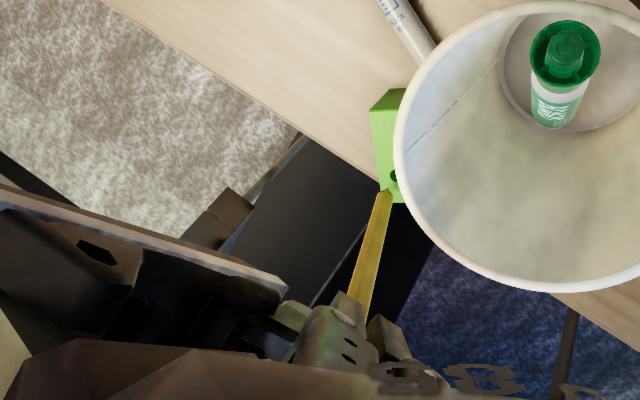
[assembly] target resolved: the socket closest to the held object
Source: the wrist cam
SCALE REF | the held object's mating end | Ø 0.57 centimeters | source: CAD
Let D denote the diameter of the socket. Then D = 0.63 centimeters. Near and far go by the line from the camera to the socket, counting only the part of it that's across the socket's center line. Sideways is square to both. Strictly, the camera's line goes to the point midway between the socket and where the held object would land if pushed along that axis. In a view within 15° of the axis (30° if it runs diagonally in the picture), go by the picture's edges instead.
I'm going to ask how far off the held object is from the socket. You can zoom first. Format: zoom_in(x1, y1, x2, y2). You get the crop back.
zoom_in(340, 130, 440, 230)
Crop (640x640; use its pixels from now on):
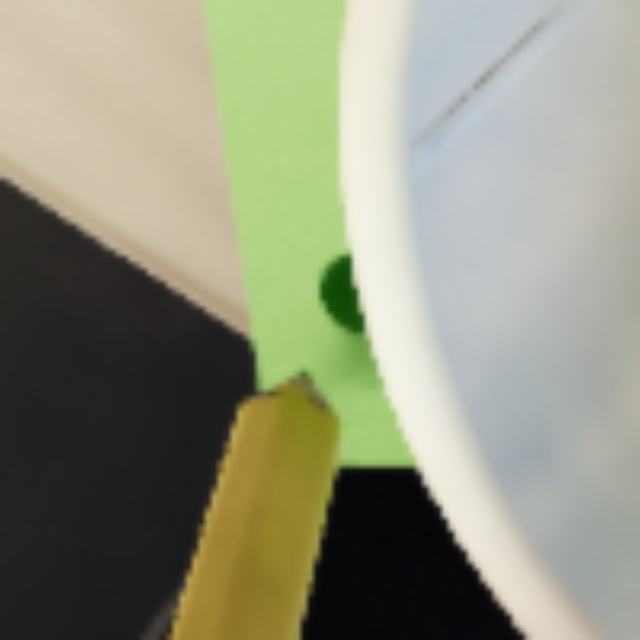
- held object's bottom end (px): (304, 374)
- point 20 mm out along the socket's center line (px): (273, 420)
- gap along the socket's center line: 0.9 mm
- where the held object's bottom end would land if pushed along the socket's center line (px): (308, 368)
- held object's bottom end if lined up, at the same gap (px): (359, 299)
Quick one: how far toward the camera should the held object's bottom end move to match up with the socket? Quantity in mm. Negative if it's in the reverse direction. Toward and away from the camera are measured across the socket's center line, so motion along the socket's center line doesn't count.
+7.4
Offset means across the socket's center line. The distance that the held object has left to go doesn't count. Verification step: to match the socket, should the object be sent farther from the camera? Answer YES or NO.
NO
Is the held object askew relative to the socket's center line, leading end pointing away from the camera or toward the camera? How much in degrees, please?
away, 16°
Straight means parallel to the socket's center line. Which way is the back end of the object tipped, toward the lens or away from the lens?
Toward the lens
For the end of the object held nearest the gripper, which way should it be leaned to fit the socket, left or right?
left
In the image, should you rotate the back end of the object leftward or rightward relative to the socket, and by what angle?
Leftward, 6°
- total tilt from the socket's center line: 17°
